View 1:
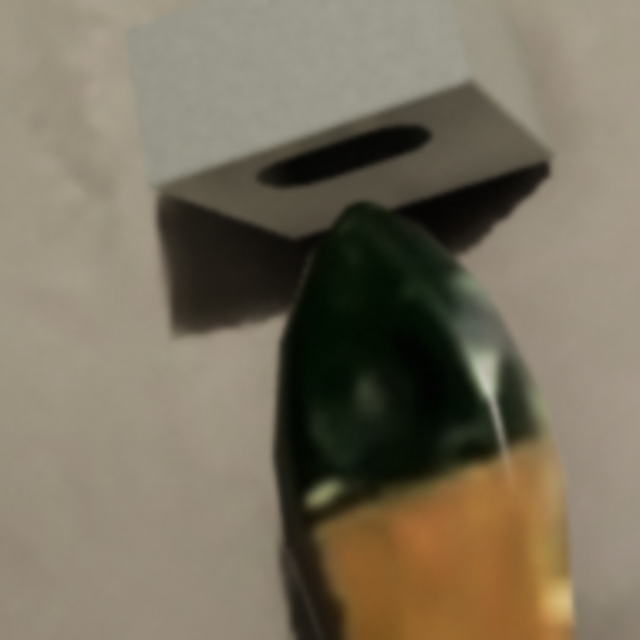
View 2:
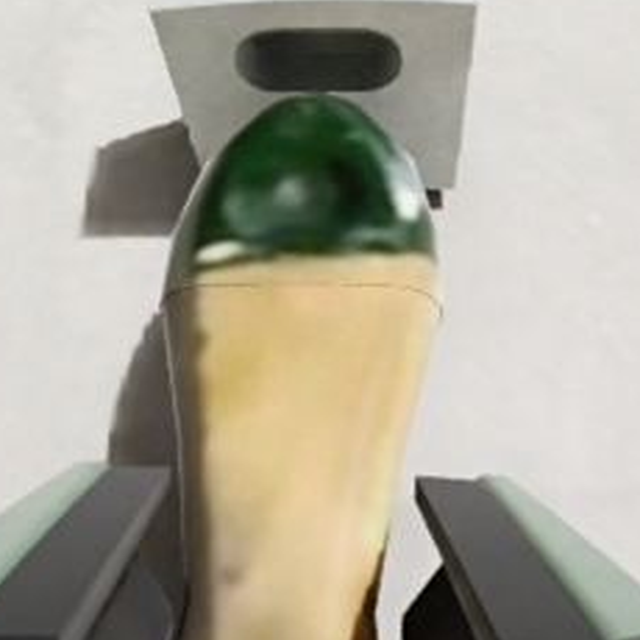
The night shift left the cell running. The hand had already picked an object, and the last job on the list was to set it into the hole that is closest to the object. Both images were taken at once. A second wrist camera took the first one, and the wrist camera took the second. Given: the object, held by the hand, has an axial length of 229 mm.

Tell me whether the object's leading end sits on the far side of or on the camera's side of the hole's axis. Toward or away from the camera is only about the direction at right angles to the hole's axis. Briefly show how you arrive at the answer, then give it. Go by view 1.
View 1: leading end at (359, 205), hole at (343, 157)
View 2: leading end at (316, 99), hole at (318, 61)
Let g be the gap along the axis, d the offset away from view 1's camera, and s the offset to the right in view 1
s ≈ 0.7 mm
In view 1 it looks 7.0 mm out along the axis: 0.96 g + 0.29 d = 7.0
In view 2 it looks 6.4 mm out along the axis: 0.68 g + 0.72 d + 0.15 s = 6.4
Solving: g = 6.5 mm, d = 2.6 mm
Answer: Far side

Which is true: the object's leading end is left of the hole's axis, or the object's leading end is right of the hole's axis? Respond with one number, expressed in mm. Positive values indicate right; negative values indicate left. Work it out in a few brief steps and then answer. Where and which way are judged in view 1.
Leading end at (359, 205), hole at (343, 157)
Gap along the axis ≈ 6.6 mm
Pushed straight in, it lands at (349, 161)
Its miss has a component of 5.1 px right
Scale that way ≈ 7.08 px/mm
Offset = 5.1 / 7.08 = 0.7 mm
Answer: 0.7

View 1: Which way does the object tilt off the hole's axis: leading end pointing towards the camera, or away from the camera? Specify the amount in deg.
Away, 1 degree
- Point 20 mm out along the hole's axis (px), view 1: (374, 298)
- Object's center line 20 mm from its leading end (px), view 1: (389, 349)
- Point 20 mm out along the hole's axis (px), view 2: (311, 148)
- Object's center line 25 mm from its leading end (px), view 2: (306, 217)
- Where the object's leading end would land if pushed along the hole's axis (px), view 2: (318, 72)

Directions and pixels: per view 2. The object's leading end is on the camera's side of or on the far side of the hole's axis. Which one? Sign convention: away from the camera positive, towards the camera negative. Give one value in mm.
2.6

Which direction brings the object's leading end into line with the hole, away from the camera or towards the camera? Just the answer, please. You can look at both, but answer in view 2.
Towards

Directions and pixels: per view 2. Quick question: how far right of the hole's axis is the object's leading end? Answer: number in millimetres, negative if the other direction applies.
0.2
